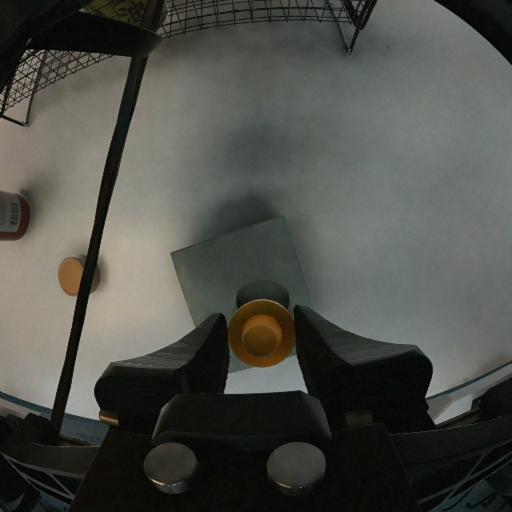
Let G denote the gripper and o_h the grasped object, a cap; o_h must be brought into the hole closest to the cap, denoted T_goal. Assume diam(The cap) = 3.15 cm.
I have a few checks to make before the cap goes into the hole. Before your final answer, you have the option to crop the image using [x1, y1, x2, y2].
[180, 230, 380, 430]
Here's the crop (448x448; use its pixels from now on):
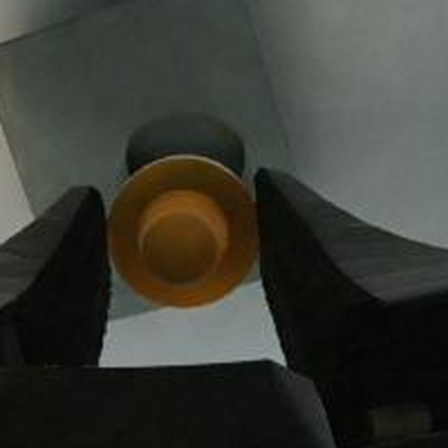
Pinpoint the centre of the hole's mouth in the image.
[185, 180]
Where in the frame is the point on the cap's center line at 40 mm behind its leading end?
[180, 248]
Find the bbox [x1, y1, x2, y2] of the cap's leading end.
[114, 155, 255, 294]
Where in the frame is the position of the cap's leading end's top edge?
[185, 155]
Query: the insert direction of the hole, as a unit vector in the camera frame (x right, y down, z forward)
[0.03, -0.04, 1.00]
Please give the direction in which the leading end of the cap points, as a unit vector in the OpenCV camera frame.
[0.04, 0.19, 0.98]
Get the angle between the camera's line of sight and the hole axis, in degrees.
14°
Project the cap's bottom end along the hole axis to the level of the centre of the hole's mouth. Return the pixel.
[185, 192]
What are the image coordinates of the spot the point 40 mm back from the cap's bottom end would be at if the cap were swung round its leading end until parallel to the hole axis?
[183, 304]
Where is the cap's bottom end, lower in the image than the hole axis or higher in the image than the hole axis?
Lower
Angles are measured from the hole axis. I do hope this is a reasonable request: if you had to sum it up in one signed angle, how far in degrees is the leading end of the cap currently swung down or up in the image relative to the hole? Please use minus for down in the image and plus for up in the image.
-13°
